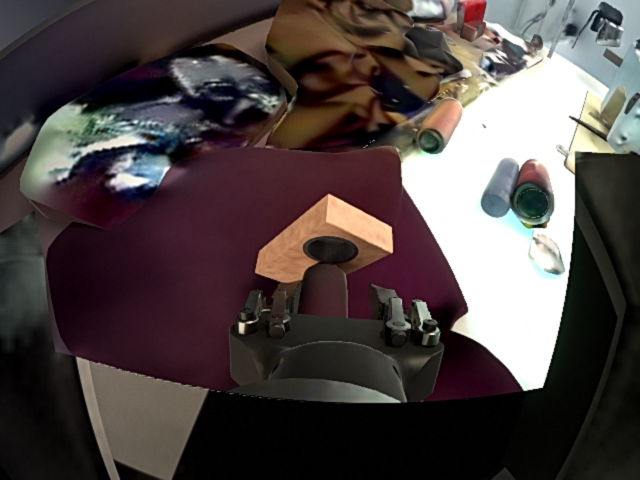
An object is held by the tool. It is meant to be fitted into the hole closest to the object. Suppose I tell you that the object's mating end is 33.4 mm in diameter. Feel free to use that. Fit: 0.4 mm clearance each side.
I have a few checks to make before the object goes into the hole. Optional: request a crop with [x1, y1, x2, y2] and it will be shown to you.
[250, 240, 390, 380]
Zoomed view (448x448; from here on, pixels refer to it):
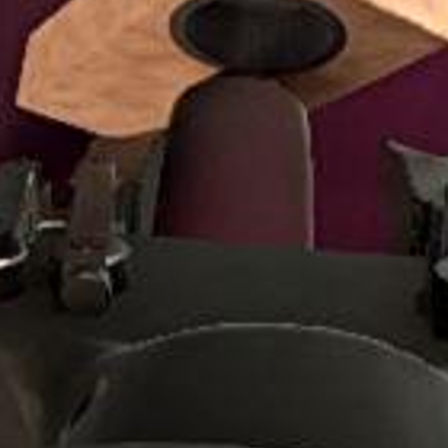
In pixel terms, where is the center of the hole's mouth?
(257, 34)
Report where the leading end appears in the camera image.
(242, 89)
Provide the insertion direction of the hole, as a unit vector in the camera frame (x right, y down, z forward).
[0.08, -0.85, 0.51]
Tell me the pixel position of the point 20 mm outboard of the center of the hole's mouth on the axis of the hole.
(250, 113)
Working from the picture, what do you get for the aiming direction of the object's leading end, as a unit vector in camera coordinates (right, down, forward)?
[0.08, -0.72, 0.69]
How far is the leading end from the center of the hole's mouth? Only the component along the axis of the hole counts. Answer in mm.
6.6 mm
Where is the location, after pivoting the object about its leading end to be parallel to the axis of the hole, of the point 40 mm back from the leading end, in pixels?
(228, 248)
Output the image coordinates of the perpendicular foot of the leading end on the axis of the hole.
(255, 60)
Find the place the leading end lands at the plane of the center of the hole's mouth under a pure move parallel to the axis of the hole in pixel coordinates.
(244, 65)
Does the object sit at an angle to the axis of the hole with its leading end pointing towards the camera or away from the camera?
away
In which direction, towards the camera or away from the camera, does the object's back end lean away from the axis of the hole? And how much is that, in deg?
towards, 13°
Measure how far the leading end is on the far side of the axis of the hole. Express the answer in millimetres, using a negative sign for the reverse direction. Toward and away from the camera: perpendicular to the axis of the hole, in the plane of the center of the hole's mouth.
15.9
